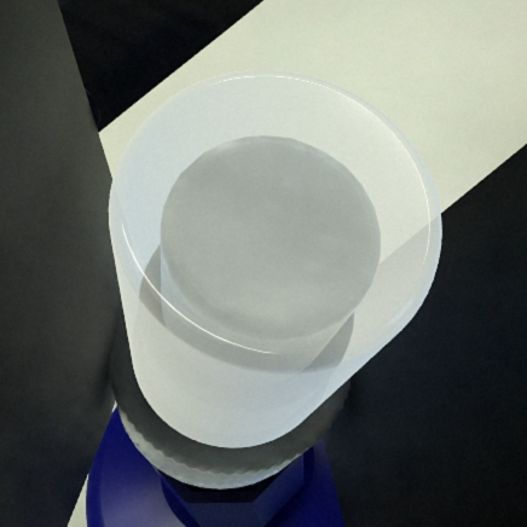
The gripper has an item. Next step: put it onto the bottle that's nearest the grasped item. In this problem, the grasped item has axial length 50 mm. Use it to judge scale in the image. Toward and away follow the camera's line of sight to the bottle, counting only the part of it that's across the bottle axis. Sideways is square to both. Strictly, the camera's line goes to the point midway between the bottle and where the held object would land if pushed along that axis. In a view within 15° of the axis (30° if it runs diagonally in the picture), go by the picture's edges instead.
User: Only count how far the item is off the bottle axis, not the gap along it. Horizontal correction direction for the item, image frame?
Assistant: left

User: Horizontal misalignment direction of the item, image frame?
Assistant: right

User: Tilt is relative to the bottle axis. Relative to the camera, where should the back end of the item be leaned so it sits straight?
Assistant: Away from the camera

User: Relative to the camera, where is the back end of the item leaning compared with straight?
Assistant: Toward the camera

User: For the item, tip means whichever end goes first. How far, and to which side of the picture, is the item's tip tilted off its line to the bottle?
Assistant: 7.5° to the left

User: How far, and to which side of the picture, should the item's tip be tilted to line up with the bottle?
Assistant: 7.5° to the right

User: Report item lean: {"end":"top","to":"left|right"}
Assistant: {"end":"top","to":"right"}

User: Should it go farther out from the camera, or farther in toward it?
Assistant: Farther in toward the camera, 3 mm.

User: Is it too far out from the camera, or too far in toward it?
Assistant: Too far out from the camera, 3 mm.

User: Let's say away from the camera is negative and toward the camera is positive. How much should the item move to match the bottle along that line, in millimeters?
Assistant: +3 mm
